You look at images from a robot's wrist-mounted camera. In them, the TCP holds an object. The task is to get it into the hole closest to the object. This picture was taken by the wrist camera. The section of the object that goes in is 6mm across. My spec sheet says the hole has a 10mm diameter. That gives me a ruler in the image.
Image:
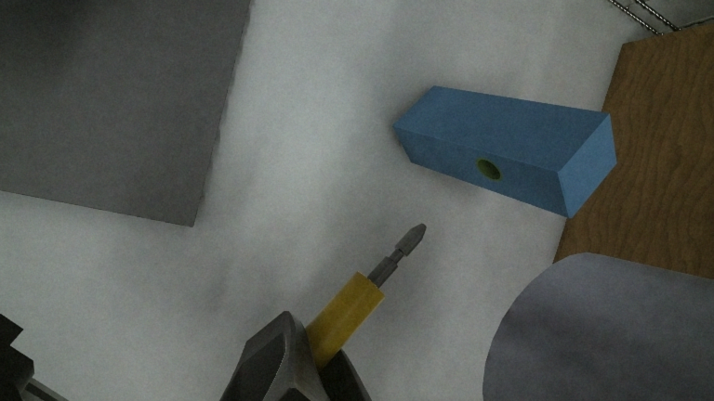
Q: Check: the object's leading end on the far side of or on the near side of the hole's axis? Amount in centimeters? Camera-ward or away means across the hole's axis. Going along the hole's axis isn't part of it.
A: far side, 0.58 cm
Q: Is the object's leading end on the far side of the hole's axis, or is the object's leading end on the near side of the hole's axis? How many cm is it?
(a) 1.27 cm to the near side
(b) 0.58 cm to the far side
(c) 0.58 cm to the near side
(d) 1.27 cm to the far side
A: b
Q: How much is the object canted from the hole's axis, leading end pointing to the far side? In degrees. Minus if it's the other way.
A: -3
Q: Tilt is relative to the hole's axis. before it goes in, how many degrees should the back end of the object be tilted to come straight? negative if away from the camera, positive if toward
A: +3°
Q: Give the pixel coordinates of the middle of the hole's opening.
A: x=488, y=169
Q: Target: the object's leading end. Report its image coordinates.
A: x=424, y=225
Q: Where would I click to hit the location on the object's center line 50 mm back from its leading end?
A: x=332, y=328
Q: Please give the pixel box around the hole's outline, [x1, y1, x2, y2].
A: [478, 159, 500, 179]
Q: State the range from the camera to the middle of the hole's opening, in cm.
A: 18.3 cm
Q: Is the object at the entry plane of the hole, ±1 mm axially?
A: no
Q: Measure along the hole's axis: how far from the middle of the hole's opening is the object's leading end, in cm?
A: 3.15 cm
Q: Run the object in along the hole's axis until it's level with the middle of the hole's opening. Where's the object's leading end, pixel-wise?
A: x=476, y=168
